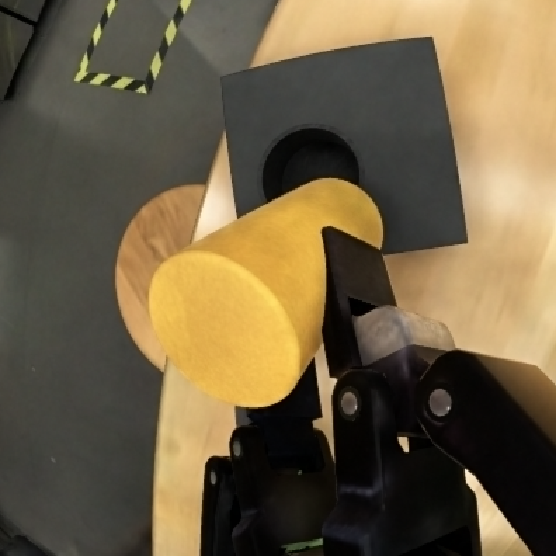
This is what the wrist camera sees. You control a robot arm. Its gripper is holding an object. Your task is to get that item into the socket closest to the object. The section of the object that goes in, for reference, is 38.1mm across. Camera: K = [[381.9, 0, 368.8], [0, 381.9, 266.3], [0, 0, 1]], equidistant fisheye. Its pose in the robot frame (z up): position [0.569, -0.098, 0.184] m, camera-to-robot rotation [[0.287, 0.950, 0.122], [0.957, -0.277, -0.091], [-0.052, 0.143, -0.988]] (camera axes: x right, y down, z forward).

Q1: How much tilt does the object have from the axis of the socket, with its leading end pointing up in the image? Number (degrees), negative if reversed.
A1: 15
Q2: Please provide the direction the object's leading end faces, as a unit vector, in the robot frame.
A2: [-0.19, 0.25, -0.95]
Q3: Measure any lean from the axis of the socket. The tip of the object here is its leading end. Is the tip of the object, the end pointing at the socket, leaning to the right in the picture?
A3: Yes
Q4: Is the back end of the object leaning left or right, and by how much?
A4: Left, 11°
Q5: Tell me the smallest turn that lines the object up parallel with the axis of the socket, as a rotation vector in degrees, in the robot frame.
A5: [-15, -11, 0]
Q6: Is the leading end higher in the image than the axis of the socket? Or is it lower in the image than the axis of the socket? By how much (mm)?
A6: 19.9 mm lower
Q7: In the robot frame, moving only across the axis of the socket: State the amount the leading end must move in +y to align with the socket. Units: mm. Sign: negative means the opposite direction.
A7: -4.2
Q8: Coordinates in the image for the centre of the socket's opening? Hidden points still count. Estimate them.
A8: (309, 176)
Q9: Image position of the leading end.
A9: (332, 228)
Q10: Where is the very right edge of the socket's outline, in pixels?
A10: (359, 175)
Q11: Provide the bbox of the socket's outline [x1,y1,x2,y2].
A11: [262, 128, 359, 226]
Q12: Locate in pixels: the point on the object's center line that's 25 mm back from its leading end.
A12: (306, 252)
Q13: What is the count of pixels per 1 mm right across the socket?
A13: 2.5
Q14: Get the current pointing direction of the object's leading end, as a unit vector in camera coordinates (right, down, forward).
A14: [0.24, -0.38, 0.89]
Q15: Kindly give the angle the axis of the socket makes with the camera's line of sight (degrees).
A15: 13
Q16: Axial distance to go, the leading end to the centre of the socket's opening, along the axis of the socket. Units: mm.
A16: Unclear from nearly end-on: roughly 0 to 14 mm. A look from the side would help.
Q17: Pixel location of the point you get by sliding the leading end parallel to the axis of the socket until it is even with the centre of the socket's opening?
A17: (336, 227)
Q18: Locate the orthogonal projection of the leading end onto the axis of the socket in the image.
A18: (304, 174)
